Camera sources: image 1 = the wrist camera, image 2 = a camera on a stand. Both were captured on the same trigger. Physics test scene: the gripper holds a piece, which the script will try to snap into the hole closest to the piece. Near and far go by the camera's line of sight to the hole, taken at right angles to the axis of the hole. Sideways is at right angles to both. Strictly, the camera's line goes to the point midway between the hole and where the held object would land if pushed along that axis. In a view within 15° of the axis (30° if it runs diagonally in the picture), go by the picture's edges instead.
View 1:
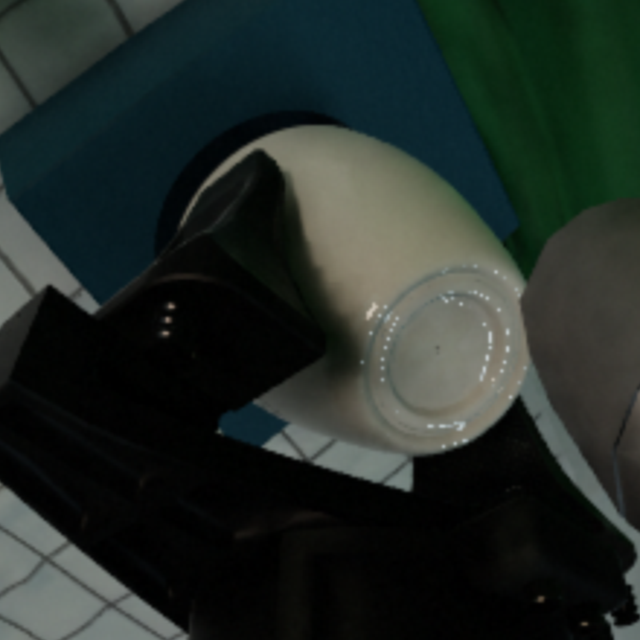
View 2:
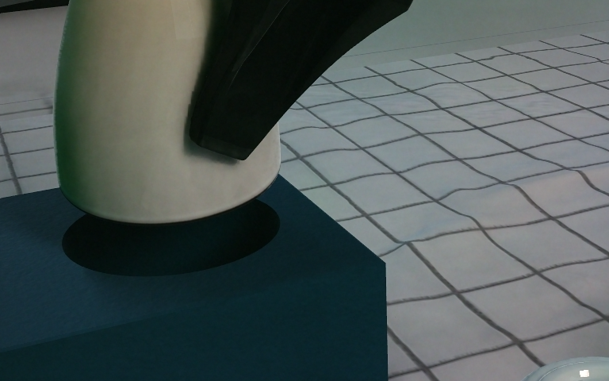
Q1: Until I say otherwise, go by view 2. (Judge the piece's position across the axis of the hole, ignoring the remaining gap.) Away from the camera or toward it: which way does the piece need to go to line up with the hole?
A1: away
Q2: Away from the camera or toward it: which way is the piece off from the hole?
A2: toward
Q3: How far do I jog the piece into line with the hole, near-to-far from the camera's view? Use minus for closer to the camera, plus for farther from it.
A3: +2.8 mm
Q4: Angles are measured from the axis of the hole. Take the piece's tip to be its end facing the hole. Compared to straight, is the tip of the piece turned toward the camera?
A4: No
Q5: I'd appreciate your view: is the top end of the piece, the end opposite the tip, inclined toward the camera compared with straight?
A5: Yes
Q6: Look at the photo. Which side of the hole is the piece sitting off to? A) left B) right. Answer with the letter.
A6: B
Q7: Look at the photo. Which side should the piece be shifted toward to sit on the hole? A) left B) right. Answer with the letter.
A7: A
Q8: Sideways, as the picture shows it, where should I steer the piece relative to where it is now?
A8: Further left
